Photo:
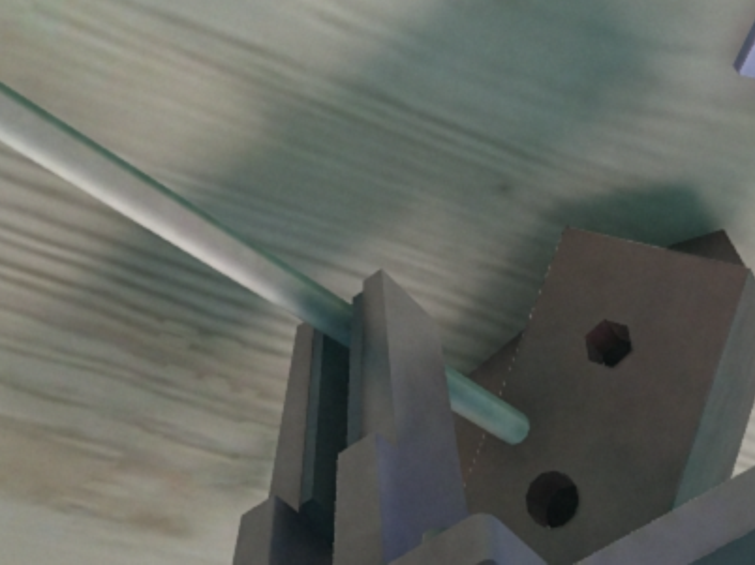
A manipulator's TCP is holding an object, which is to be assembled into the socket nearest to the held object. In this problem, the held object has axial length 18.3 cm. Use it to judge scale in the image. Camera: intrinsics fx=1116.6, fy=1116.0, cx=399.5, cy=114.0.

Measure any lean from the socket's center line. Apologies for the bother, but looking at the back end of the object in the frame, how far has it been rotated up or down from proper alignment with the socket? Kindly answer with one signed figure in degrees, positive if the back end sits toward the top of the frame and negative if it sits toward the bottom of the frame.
+4°
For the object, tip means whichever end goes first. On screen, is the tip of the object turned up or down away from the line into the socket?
down
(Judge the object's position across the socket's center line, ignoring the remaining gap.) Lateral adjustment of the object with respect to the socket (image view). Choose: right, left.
Right
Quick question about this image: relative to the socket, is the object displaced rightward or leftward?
It's displaced leftward.
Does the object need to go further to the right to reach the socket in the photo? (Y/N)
Y
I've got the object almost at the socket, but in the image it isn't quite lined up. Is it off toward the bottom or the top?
top
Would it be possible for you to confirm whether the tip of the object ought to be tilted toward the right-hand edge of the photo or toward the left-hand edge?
It ought to be tilted toward the left-hand edge.
